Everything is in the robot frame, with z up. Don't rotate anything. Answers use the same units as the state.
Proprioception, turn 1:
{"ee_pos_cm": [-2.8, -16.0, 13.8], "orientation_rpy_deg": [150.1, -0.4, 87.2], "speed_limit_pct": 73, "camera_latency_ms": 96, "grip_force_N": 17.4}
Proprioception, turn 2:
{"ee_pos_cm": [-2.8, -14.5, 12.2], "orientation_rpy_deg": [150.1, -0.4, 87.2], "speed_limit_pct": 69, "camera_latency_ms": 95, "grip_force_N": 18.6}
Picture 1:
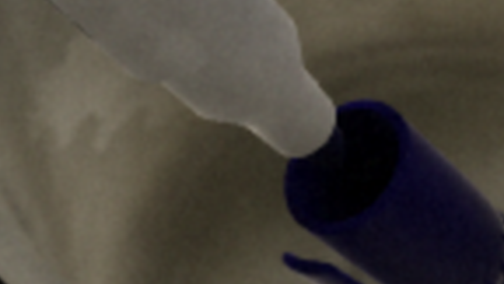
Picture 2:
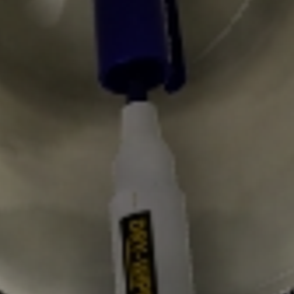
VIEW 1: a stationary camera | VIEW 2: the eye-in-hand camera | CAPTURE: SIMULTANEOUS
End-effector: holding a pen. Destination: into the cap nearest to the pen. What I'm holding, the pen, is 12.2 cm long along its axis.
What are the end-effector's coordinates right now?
[-2.8, -14.5, 12.2]
